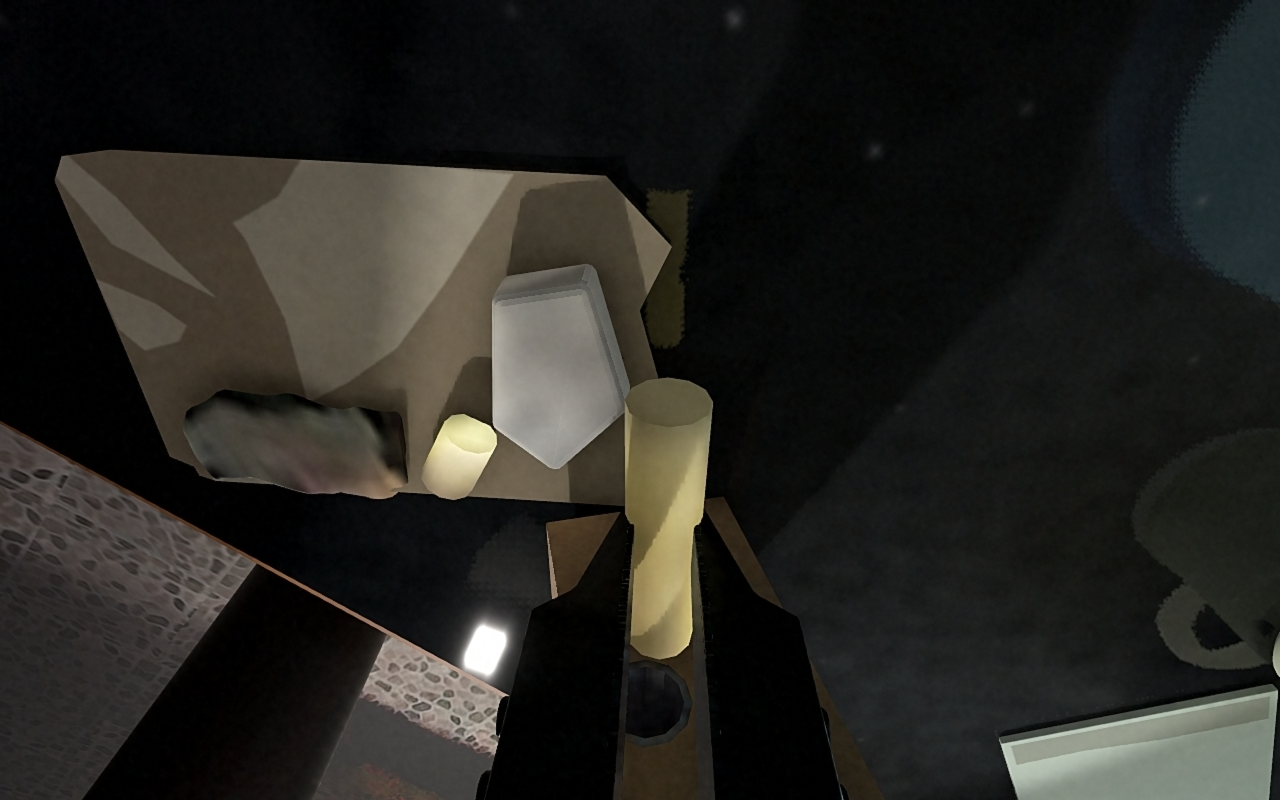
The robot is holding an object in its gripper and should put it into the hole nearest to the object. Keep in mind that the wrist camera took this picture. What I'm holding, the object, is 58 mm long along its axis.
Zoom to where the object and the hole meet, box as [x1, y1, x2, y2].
[390, 350, 840, 800]
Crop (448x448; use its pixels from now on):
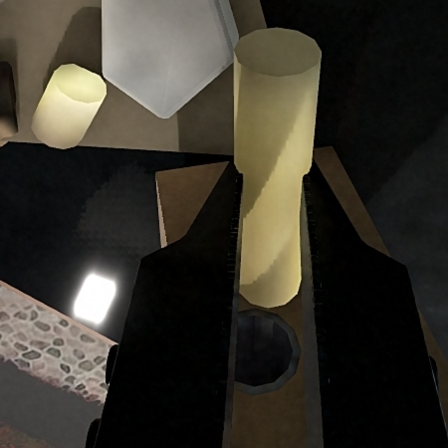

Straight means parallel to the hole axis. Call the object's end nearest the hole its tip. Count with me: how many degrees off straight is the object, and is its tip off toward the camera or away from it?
2 degrees, away from the camera.

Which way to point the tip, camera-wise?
Toward the camera.

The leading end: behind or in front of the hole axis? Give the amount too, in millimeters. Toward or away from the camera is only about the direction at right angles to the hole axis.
Behind, 3.0 mm

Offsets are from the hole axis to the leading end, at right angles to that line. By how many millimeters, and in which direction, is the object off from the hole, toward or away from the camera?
3.0 mm away from the camera

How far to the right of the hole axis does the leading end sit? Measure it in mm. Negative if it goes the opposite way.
2.1

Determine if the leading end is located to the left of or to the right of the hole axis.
Right

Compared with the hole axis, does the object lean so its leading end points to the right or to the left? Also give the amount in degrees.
Right, 1°

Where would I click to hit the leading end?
(267, 278)

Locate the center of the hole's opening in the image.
(254, 349)

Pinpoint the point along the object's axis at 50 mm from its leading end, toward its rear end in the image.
(275, 91)

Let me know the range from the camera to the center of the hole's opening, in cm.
15.6 cm

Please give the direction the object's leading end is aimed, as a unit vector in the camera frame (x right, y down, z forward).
[-0.01, 0.83, 0.56]

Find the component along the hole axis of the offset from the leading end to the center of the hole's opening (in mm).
20.9 mm

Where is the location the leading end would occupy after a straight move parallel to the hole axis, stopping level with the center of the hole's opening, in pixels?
(264, 337)

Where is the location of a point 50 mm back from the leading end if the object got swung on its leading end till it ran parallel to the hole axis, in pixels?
(279, 84)
